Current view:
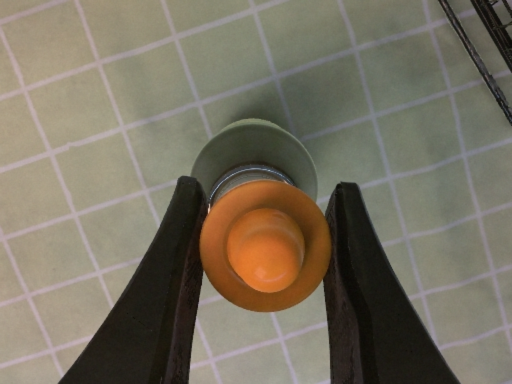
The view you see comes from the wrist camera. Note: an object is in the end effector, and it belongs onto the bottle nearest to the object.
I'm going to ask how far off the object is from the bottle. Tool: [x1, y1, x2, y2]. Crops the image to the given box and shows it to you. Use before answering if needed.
[130, 84, 430, 384]
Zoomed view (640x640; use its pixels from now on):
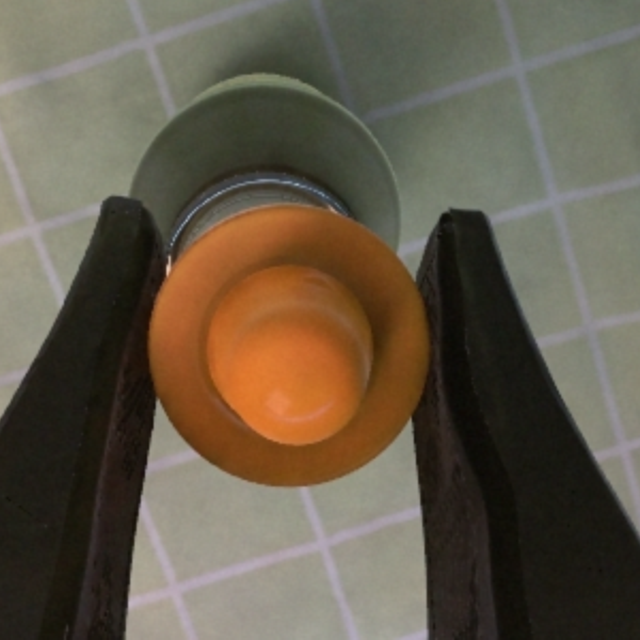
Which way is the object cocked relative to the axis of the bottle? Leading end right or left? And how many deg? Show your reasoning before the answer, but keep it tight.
Leading end at (285, 331)
30 mm back along its center line: (293, 360)
If it were straight, that would be at (294, 418)
The difference has a component of 1.5 px left
At about 10.73 px/mm, that's 1.5 / 10.73 = 0.1 mm
Its tail end leans asin(0.1 / 30) = 0° that way
=> 0°
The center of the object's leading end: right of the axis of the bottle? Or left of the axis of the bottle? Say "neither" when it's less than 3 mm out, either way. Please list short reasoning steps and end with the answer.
Leading end at (285, 331), bottle at (266, 281)
Gap along the axis ≈ 28.0 mm
Pushed straight on, it lands at (280, 280)
Its miss has a component of 14.1 px right
Scale that way ≈ 6.68 px/mm
Offset = 14.1 / 6.68 = 2.1 mm
=> neither
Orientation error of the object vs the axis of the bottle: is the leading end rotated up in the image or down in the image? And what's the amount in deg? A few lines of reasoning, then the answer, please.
Leading end at (285, 331)
30 mm back along its center line: (293, 360)
If it were straight, that would be at (294, 418)
The difference has a component of 56.5 px up in the image
At about 10.28 px/mm, that's 56.5 / 10.28 = 5.5 mm
Its tail end leans asin(5.5 / 30) = 11° that way, so its leading end points down in the image
=> Down, 11°
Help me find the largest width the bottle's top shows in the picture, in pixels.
173 px
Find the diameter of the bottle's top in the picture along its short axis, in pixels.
167 px
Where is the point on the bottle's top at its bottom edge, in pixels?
(266, 364)
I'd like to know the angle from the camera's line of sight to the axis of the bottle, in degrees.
13°
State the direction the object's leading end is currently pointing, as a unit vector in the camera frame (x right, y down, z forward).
[-0.01, 0.01, 1.00]
